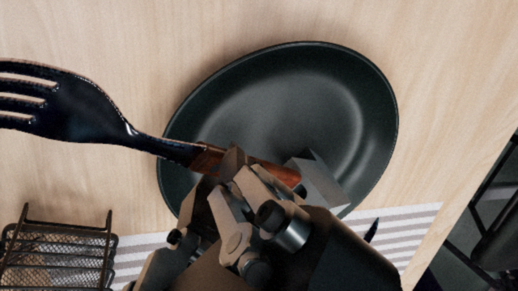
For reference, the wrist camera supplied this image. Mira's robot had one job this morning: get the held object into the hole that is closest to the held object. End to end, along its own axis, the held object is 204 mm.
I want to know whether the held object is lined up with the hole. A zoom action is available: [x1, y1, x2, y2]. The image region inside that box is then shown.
[240, 130, 340, 230]
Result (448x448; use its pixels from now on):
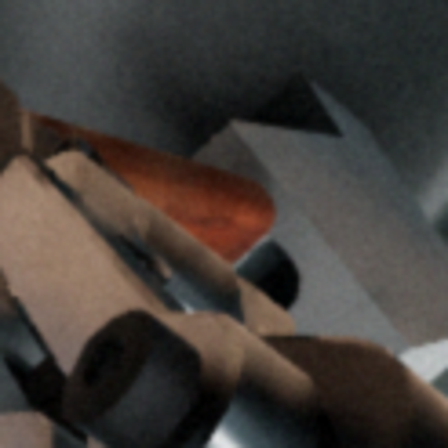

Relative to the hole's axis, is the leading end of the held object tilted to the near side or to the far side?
Near side

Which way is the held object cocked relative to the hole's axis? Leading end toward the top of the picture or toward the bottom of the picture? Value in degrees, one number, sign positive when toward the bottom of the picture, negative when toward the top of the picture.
7

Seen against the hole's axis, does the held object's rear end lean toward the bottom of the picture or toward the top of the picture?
Up

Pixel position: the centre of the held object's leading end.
(230,227)

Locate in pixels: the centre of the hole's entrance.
(239,293)

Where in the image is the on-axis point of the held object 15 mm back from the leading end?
(184,215)

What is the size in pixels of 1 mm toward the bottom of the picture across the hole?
6.5

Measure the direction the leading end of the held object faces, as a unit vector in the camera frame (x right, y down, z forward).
[0.52, 0.20, 0.83]

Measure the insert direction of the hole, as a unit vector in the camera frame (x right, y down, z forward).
[0.45, 0.09, 0.89]

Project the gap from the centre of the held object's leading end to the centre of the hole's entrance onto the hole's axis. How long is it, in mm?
3.6 mm

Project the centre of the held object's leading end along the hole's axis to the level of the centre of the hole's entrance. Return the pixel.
(238,227)

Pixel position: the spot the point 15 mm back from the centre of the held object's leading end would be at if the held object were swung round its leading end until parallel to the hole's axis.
(192,228)

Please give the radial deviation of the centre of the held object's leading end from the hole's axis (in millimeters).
10.1 mm
